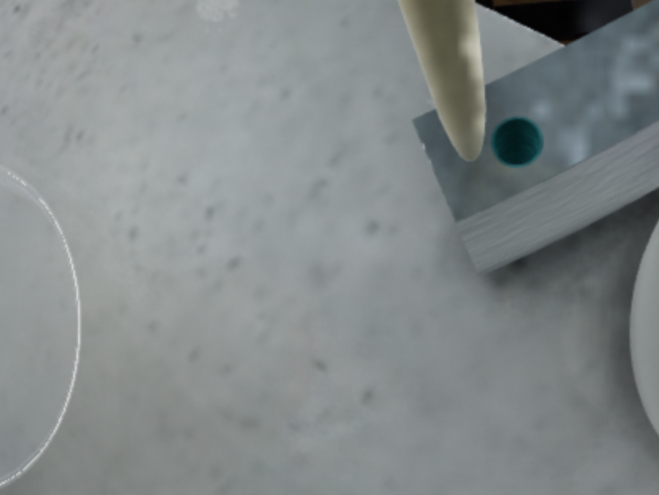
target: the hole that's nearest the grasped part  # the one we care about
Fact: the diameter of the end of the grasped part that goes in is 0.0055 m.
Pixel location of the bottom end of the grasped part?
(470, 153)
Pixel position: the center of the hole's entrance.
(517, 141)
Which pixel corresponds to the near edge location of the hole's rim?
(520, 164)
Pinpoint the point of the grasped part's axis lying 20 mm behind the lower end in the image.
(458, 93)
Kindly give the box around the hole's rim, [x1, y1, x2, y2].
[493, 119, 540, 164]
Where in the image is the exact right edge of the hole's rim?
(540, 138)
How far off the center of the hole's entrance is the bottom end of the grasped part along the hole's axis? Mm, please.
3.0 mm
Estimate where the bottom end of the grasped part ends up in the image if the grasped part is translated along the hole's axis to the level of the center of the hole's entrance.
(472, 159)
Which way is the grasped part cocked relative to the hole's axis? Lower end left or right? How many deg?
1 degree left
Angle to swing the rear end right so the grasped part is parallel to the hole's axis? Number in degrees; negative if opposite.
-1
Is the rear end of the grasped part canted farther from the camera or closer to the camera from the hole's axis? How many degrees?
1 degree closer
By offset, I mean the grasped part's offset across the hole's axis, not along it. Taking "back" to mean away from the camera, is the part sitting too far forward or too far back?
too far forward
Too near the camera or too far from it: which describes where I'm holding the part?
Too near the camera.
